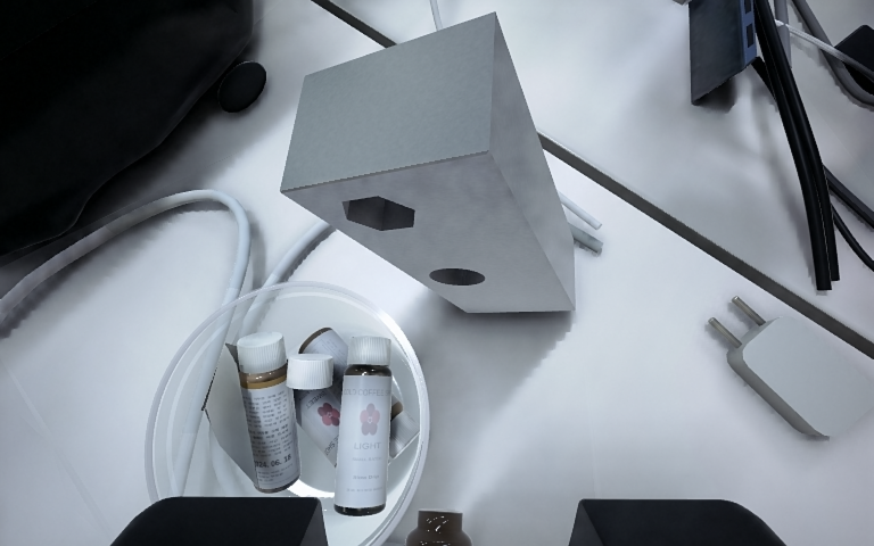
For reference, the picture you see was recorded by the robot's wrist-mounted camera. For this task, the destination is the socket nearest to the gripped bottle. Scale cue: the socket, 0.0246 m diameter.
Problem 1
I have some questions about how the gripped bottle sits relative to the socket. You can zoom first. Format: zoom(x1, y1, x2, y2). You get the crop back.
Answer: zoom(290, 126, 710, 546)
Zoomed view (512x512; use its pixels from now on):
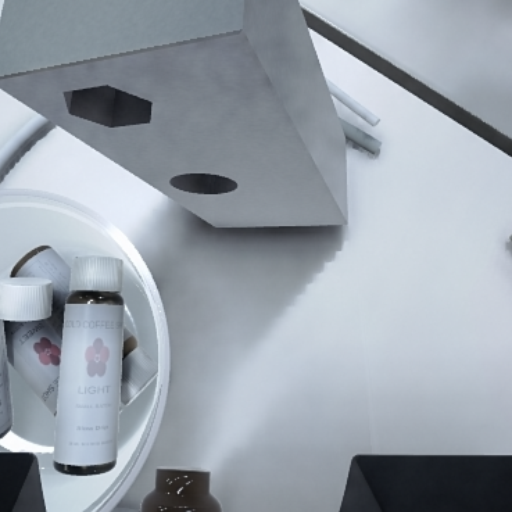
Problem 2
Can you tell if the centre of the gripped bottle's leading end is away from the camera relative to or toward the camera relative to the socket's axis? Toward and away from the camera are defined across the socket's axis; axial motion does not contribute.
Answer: Toward
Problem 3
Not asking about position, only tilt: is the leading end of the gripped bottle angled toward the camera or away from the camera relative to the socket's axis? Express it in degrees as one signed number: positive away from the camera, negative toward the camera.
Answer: 5
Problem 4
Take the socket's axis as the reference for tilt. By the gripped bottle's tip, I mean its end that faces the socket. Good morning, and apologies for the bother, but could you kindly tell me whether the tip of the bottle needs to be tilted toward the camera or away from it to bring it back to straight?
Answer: Toward
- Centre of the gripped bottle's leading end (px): [183, 469]
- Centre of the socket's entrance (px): [203, 184]
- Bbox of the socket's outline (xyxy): [169, 173, 237, 194]
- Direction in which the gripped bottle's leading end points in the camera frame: [0.06, -0.92, 0.39]
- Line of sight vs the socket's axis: 73 degrees
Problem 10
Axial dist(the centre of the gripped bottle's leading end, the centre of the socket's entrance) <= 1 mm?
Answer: No
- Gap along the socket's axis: 89.9 mm
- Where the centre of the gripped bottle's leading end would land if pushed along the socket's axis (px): [202, 179]
